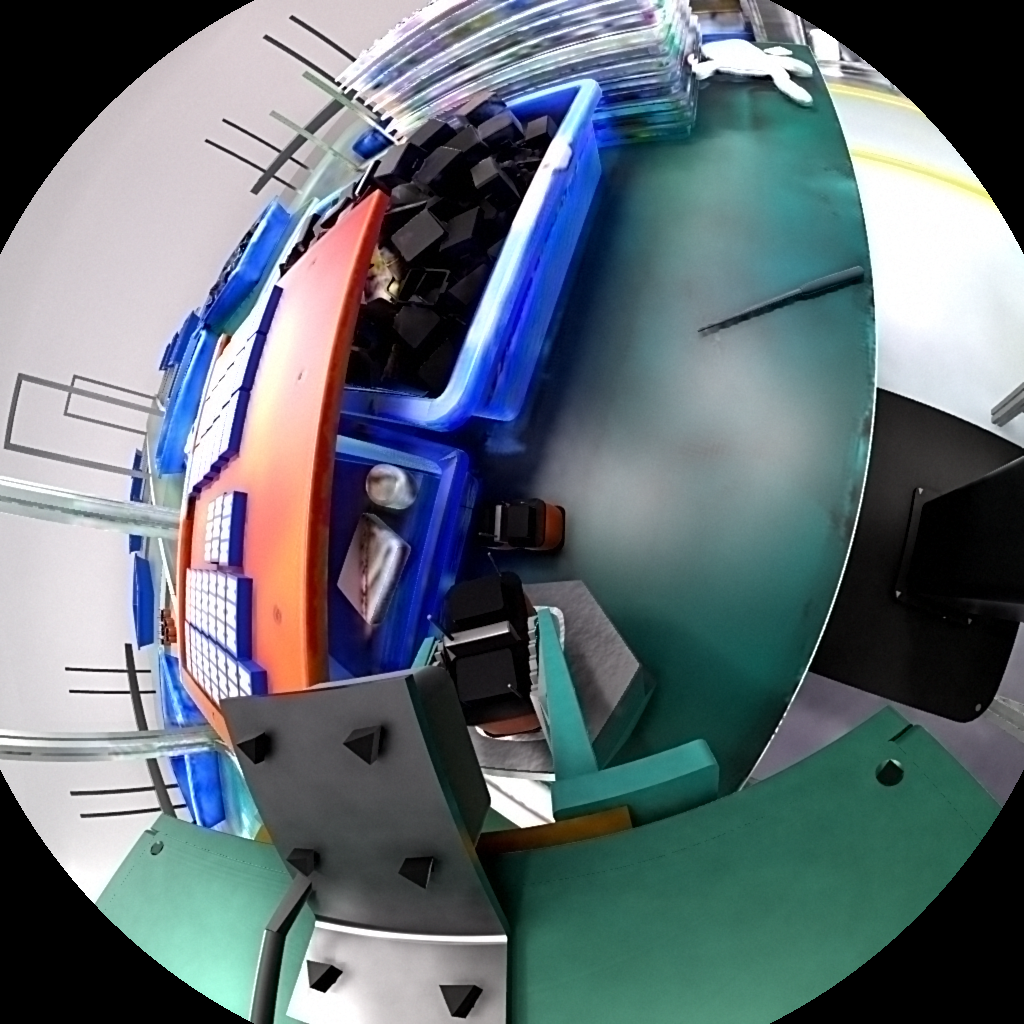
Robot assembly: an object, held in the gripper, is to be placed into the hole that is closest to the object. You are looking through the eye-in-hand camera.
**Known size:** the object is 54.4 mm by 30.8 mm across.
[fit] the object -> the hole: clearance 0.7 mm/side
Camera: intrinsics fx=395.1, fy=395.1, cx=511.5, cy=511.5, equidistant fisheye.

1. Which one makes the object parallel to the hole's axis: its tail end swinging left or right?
left

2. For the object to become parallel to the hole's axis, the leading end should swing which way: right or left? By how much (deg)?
right, 3.0°

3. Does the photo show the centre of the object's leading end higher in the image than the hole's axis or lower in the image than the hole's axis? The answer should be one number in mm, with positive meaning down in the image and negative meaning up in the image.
+4.1

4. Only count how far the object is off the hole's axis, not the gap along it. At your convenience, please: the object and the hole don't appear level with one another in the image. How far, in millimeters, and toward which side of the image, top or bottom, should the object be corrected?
Toward the top, 4.1 mm

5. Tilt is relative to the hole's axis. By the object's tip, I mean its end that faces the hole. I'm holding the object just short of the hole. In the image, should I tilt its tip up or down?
Down

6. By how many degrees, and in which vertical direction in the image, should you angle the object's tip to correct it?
3.1° down

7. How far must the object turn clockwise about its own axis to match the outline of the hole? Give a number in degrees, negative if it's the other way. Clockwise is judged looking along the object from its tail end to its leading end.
+15.1

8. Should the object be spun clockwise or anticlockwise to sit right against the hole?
clockwise
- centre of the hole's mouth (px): (520, 669)
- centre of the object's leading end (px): (511, 669)
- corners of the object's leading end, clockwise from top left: (470, 620), (535, 603), (561, 724), (485, 740)
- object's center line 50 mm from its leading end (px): (466, 618)
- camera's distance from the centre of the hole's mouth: 17.1 cm
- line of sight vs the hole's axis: 26.6°

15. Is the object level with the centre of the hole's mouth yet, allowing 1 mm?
no
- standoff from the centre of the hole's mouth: 11.5 mm
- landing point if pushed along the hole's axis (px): (520, 678)
